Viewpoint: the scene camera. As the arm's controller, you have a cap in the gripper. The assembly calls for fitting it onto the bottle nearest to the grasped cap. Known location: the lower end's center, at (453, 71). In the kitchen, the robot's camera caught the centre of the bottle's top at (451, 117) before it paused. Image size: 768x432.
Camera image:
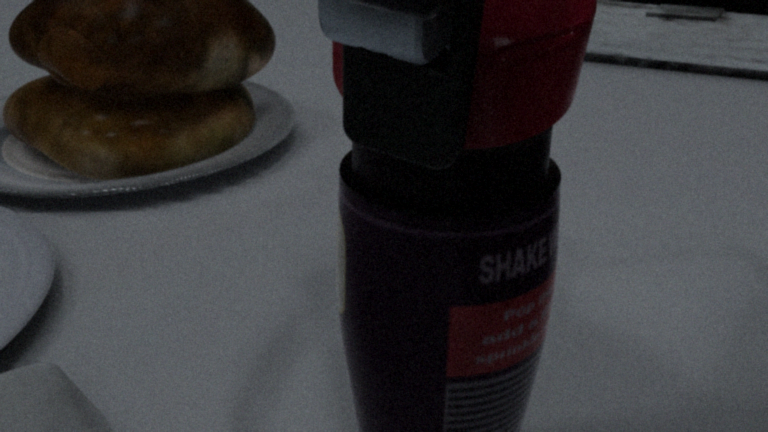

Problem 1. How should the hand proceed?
Tilt the cap's top 3° left and 18° away from the camera, pivoting on its lower end. Then guide it straight on.
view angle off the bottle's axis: 71°
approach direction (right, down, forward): [0.00, 0.89, 0.45]
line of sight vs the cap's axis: 55°
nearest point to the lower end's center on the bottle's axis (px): (453, 71)
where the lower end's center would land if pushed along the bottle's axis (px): (451, 117)
